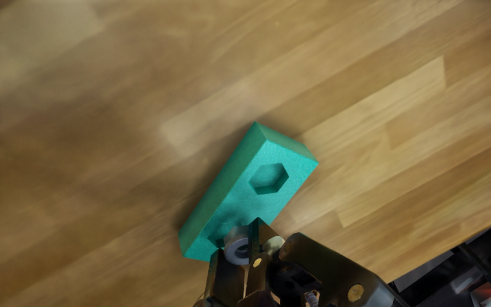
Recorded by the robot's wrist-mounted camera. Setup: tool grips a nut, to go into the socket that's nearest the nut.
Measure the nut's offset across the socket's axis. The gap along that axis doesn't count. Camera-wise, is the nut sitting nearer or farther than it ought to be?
nearer
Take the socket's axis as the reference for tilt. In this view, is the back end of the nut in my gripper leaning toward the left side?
Yes
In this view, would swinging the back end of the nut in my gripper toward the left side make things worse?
Yes
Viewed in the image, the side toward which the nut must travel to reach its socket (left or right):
Left
